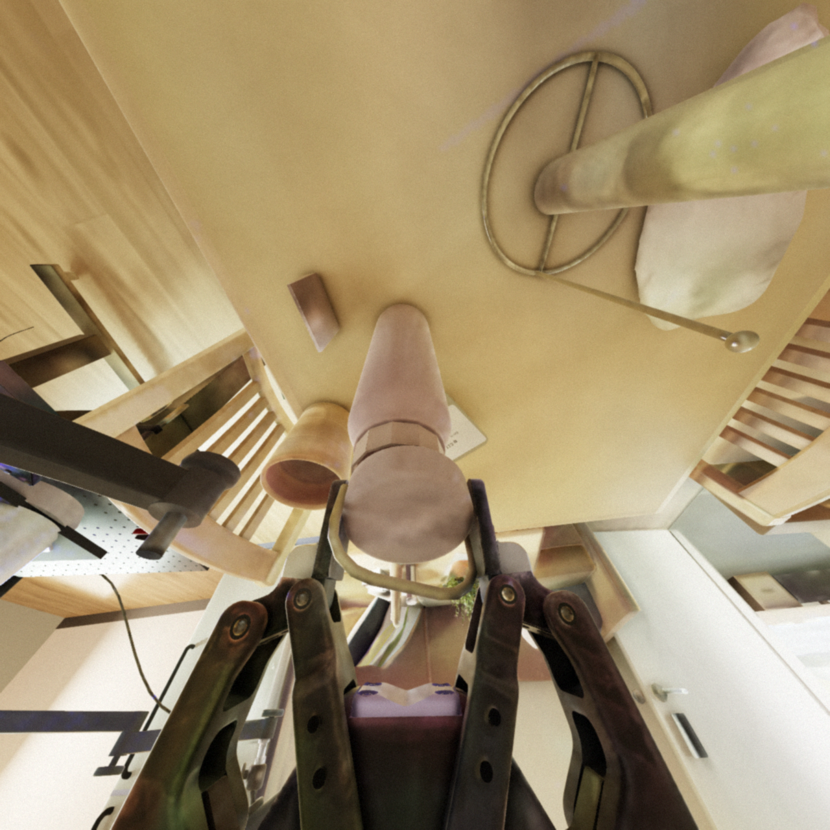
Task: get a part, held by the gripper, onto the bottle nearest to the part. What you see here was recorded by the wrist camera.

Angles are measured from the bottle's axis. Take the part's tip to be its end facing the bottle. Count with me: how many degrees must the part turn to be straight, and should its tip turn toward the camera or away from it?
9 degrees, toward the camera.

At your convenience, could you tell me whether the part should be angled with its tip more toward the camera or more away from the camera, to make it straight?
Toward

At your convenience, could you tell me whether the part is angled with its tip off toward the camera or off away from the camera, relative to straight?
Away

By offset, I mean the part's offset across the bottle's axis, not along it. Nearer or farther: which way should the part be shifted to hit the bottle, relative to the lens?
Farther

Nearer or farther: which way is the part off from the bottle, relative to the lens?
Nearer

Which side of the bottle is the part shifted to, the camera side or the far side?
The camera side, 3 mm.

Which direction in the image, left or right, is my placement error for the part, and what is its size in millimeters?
Right, 5 mm
